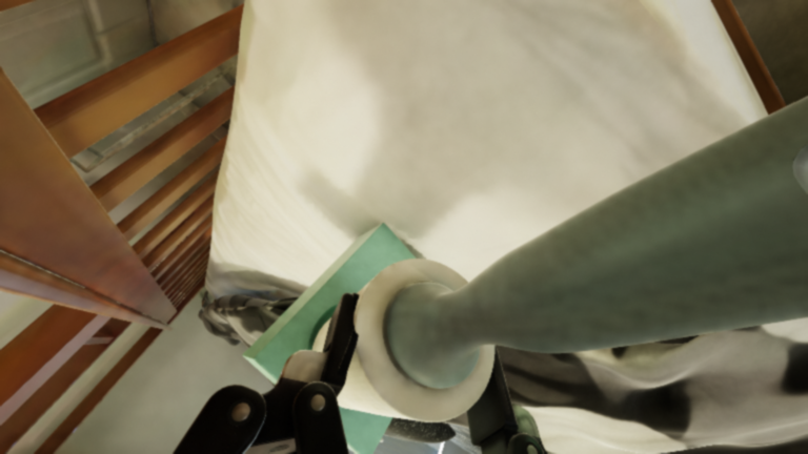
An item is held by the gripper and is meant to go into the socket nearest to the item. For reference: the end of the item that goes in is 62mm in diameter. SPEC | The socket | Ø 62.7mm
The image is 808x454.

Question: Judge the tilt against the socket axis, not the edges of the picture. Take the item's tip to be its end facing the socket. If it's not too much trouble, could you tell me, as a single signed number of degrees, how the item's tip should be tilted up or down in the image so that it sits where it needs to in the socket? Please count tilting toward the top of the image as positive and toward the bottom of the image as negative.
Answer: +7°
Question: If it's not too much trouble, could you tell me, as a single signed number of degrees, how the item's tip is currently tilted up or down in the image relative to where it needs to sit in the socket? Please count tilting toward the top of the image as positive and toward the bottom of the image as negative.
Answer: -7°
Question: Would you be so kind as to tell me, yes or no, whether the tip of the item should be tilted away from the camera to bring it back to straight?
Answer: No
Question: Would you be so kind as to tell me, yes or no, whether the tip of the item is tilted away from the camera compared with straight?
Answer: Yes
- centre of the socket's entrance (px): (353, 346)
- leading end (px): (359, 355)
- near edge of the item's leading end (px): (311, 352)
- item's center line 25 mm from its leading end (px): (371, 351)
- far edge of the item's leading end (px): (401, 357)
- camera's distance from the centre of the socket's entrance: 22.5 cm
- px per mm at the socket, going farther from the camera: 1.3
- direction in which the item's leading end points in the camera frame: [-0.41, 0.44, 0.80]
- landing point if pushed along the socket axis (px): (354, 354)
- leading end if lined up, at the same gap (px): (358, 346)
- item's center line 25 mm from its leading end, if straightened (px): (377, 357)
